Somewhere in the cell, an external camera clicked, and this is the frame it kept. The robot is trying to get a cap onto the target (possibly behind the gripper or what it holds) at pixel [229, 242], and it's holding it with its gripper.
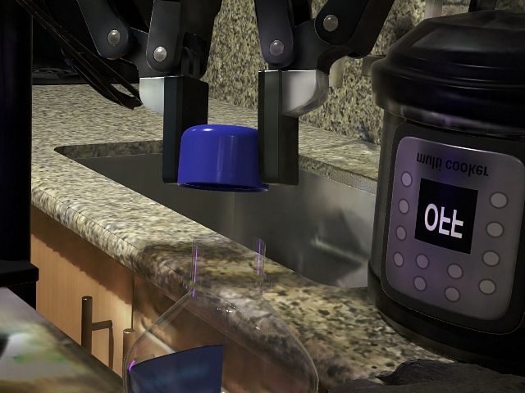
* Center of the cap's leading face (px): [223, 188]
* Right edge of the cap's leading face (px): [268, 190]
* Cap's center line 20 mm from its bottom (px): [226, 130]
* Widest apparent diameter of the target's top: 73 px
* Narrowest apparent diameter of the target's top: 21 px
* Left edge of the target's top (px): [192, 240]
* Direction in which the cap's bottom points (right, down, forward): [-0.05, 1.00, -0.07]
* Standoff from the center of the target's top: 19 mm
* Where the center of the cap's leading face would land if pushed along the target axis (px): [220, 241]
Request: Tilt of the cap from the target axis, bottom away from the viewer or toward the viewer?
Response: Toward
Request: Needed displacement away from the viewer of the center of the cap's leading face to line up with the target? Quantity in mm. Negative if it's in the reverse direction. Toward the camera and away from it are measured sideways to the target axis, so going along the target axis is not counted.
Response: 0
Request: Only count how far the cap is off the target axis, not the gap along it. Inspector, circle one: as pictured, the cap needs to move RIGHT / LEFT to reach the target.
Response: Right
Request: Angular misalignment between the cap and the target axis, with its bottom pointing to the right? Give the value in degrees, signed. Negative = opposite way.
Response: 0.0
